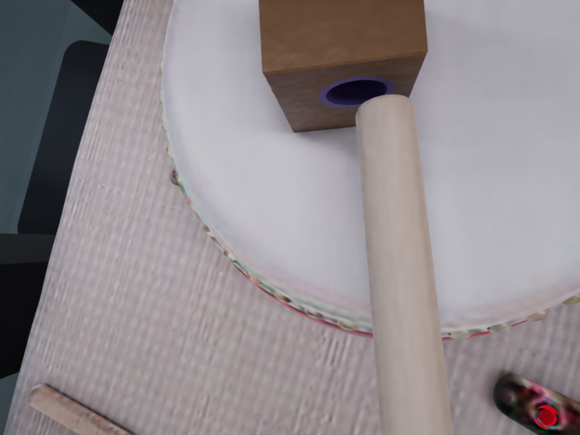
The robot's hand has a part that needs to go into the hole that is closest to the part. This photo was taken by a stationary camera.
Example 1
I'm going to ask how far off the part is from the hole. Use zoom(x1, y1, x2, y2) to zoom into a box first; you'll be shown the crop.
zoom(260, 0, 580, 320)
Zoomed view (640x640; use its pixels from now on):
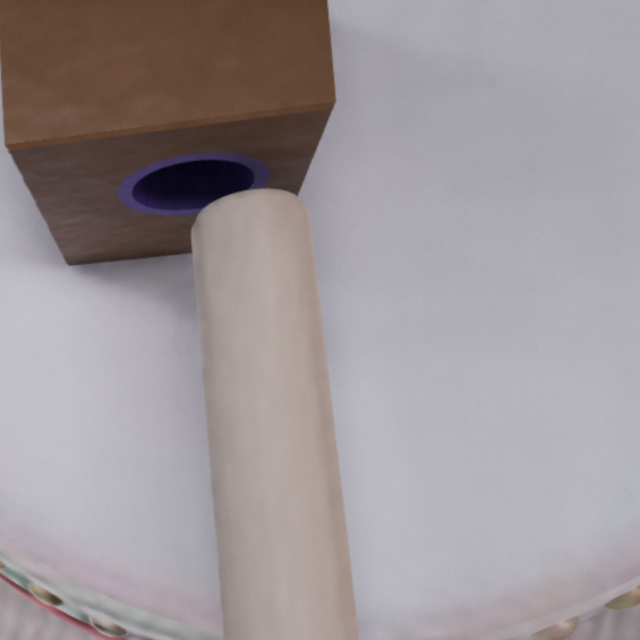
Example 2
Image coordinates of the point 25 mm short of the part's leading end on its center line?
[265, 388]
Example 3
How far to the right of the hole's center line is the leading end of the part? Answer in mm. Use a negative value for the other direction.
7.2
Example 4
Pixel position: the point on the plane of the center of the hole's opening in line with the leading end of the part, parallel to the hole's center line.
[245, 176]
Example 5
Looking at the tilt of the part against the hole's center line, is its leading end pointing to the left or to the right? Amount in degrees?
1 degree left
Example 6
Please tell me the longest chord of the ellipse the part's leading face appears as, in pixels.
116
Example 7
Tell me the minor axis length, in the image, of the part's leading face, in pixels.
52
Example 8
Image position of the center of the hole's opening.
[192, 187]
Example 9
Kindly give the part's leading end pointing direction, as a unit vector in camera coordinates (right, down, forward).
[-0.04, -0.98, 0.20]
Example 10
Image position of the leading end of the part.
[248, 212]
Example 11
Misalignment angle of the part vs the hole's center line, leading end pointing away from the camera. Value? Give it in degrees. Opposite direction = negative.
7
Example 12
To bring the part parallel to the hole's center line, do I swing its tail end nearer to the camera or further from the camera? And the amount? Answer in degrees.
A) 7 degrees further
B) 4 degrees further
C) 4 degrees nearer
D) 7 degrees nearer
A
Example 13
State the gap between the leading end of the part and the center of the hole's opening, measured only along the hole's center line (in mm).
5.1
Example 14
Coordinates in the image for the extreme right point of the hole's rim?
[255, 177]
